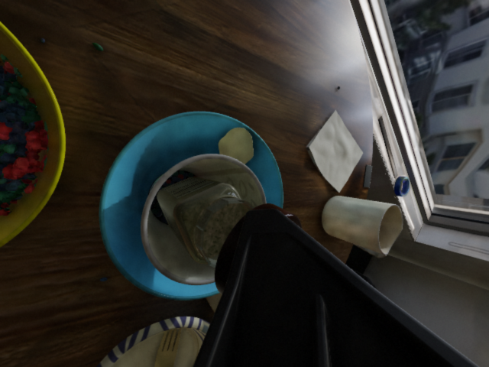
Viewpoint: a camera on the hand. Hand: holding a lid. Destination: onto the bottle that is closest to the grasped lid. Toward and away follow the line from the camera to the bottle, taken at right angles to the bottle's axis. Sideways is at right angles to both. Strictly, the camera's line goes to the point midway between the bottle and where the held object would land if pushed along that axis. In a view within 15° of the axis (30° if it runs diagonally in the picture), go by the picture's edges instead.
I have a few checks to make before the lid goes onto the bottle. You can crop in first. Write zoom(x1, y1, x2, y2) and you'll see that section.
zoom(180, 190, 350, 360)
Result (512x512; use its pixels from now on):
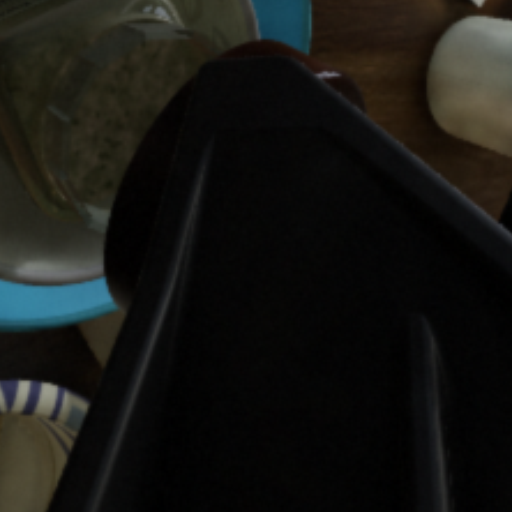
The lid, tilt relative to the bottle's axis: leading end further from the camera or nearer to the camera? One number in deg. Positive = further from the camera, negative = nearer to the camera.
-20.1
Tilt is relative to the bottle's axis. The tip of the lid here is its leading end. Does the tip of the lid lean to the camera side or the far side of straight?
It leans to the camera side, by 20.1°.
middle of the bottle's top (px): (164, 136)
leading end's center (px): (221, 178)
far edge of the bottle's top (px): (233, 182)
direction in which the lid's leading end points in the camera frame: [-0.71, -0.29, 0.64]
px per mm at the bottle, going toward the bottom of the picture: 5.8
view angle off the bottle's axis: 34.6°
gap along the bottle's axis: 19.1 mm
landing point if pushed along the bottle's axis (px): (161, 138)
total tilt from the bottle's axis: 20.1°
